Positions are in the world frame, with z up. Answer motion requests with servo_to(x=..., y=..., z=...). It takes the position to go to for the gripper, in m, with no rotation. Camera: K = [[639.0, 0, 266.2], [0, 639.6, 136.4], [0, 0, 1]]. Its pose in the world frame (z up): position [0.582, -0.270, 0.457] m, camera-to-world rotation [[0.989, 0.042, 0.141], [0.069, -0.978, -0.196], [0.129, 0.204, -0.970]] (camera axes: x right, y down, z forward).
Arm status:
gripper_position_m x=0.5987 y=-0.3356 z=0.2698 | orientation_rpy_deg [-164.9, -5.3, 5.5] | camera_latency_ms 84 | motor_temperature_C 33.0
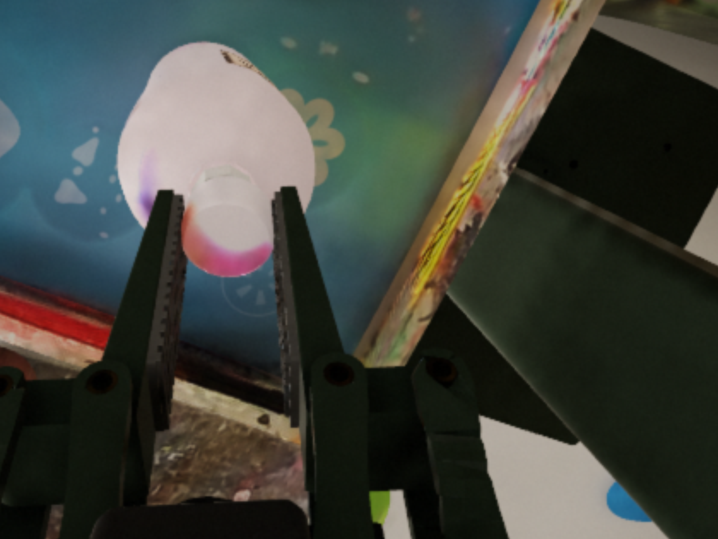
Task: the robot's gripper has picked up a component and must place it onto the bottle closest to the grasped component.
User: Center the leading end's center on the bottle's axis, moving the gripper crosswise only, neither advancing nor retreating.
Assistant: servo_to(x=0.5989, y=-0.3377, z=0.2698)
